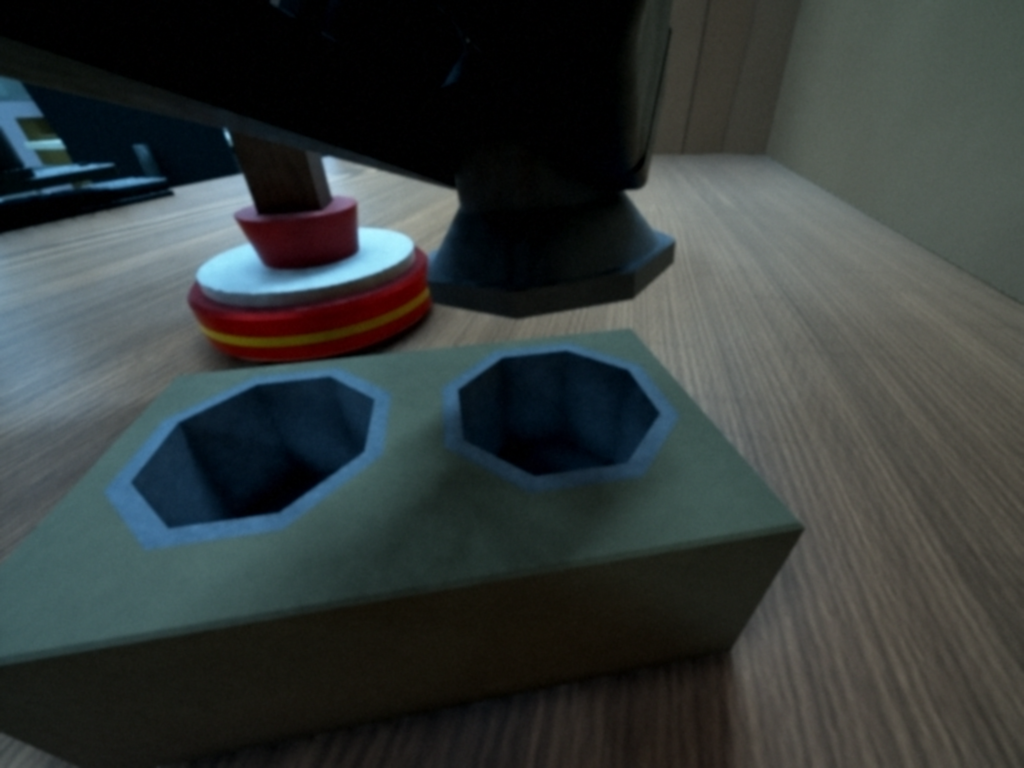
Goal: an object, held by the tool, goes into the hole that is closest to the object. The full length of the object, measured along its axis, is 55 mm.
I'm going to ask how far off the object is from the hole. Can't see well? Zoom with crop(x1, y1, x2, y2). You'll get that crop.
crop(340, 30, 870, 560)
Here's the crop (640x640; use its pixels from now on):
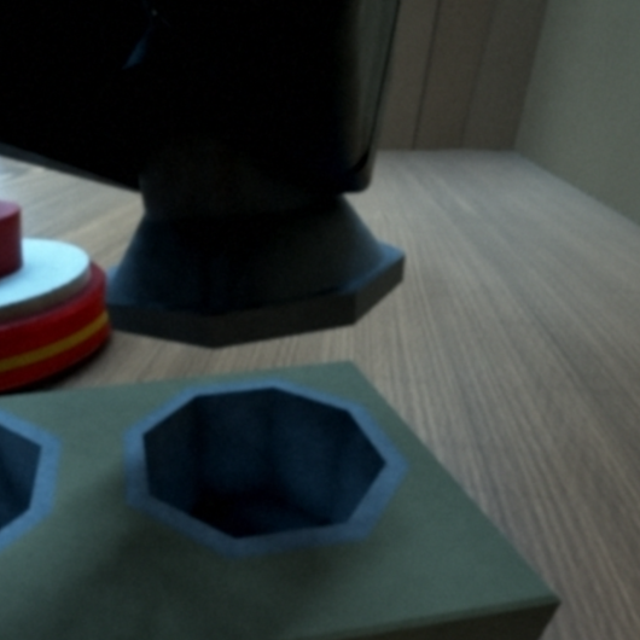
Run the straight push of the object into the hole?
Not yet. Swing the object's rear end 5.1° right and 2.3° closer to the camera, pivoting on its lower end. Move the object 2.3 mm right. Then slide it straight in.
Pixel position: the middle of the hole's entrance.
x=258, y=447
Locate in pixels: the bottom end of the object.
x=246, y=290
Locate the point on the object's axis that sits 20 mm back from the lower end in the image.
x=233, y=118
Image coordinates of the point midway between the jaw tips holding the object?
x=247, y=140
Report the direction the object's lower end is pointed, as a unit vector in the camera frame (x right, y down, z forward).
[0.12, 0.84, 0.53]
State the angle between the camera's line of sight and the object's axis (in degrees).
73.0°
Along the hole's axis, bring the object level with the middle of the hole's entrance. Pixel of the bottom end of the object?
x=244, y=446
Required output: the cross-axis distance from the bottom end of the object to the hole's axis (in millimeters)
2.3 mm
